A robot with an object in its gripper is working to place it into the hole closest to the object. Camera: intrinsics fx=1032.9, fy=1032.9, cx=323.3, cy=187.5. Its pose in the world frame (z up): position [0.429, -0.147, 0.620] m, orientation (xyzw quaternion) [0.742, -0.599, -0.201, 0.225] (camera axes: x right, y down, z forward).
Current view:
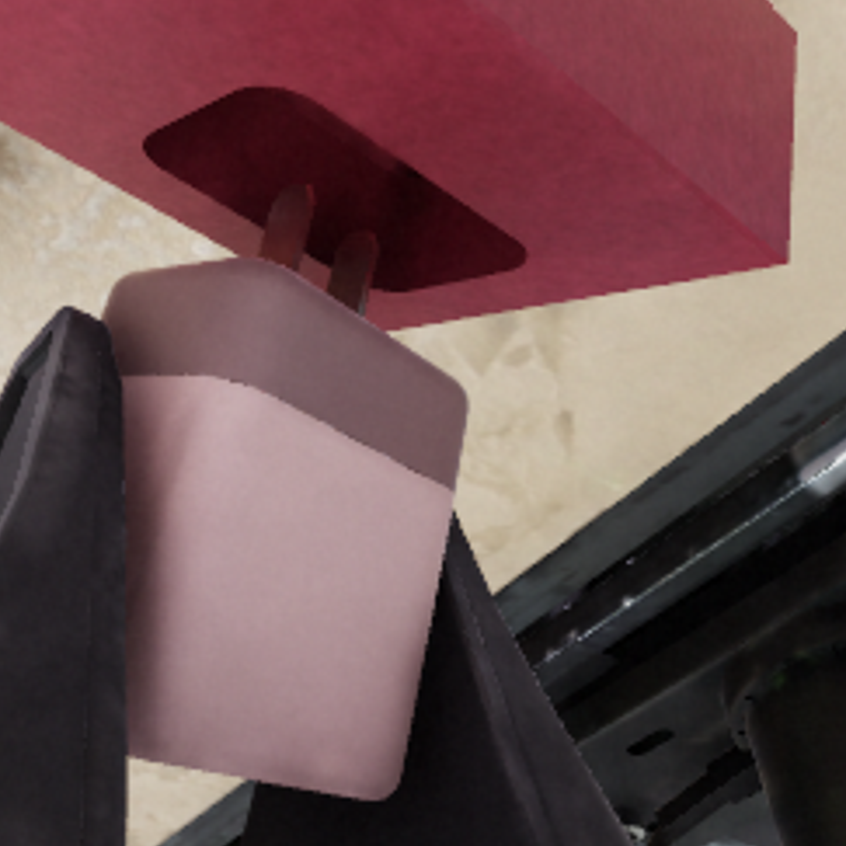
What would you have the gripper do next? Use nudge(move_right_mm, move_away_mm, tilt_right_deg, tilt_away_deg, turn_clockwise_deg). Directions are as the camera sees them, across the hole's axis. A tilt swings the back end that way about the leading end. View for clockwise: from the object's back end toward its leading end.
nudge(0.4, 0.2, -1, -1, -9)
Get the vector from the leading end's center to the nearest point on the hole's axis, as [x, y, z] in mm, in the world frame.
[-0.2, -0.4, 0.0]
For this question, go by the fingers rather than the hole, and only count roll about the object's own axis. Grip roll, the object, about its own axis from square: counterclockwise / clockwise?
Clockwise
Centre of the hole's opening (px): (336, 204)
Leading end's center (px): (330, 210)
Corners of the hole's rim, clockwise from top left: (123, 146), (273, 71), (549, 262), (380, 297)
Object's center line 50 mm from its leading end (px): (225, 633)
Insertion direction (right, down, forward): [0.24, -0.86, 0.46]
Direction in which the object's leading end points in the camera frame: [0.22, -0.87, 0.44]
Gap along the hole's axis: 1.1 mm
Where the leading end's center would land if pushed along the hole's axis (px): (332, 203)
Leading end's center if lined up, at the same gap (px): (333, 212)
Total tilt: 2°
